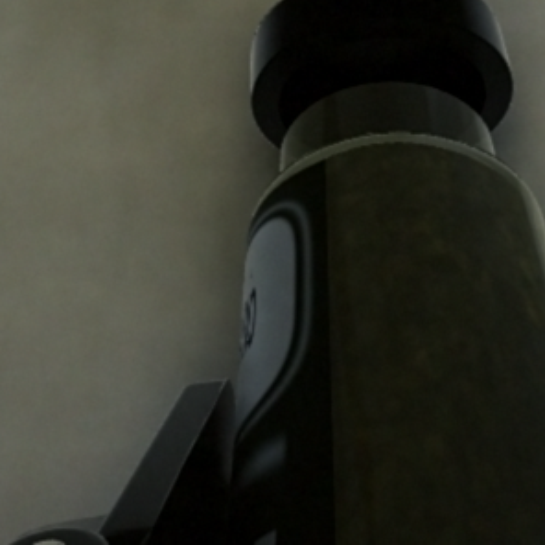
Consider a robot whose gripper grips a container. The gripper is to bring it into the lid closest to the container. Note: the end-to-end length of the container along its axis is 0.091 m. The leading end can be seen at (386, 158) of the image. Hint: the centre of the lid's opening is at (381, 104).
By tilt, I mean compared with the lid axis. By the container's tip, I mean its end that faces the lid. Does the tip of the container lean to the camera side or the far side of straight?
It leans to the far side, by 9°.

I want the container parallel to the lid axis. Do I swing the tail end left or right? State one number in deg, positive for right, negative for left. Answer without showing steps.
1

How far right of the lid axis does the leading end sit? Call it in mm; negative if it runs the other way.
0

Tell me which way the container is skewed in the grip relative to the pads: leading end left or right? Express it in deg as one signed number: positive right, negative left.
1

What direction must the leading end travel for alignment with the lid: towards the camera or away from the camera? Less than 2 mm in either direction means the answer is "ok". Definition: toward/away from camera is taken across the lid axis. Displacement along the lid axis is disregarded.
towards

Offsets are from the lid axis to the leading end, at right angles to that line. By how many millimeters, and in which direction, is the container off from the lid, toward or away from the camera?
3 mm away from the camera

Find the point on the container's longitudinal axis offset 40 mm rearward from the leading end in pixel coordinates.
(413, 419)

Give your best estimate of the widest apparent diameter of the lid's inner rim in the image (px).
206 px

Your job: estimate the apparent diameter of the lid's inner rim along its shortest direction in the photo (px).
122 px

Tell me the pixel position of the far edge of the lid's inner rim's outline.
(388, 160)

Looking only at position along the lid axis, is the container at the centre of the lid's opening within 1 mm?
no

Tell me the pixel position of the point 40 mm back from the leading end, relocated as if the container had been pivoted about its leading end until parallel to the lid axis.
(419, 440)

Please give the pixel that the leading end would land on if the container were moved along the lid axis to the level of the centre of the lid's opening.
(380, 115)

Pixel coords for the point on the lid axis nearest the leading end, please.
(387, 147)
